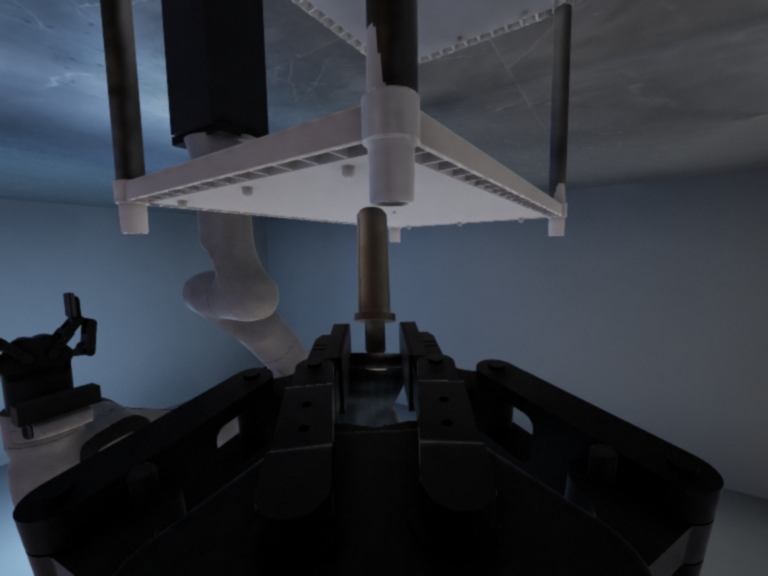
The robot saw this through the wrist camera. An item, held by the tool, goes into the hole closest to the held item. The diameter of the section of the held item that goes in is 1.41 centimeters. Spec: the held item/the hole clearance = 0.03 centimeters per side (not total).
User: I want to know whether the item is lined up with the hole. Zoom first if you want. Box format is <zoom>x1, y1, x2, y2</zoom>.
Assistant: <zoom>310, 170, 480, 340</zoom>
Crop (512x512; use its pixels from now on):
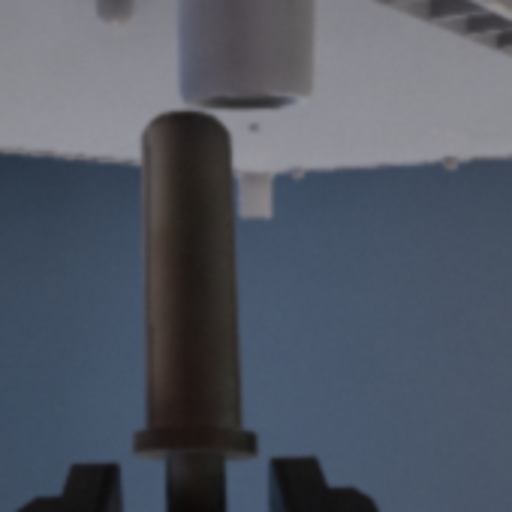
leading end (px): (185, 121)
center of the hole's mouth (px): (246, 102)
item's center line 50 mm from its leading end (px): (183, 447)
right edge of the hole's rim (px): (298, 101)
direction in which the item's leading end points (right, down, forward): [0.00, -0.99, 0.13]
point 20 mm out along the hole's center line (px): (248, 237)
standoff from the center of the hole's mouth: 2 mm
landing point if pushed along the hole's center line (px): (185, 107)
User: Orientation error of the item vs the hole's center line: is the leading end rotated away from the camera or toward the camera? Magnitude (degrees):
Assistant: away, 12.7°
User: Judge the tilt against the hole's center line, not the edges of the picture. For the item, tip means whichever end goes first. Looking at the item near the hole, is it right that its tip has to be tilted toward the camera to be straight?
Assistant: Yes
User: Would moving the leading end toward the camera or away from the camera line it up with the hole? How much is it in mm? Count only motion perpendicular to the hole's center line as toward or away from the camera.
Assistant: Hard to tell from this view: probably between 12 mm toward and 2 mm away. A closer look or another angle would help.
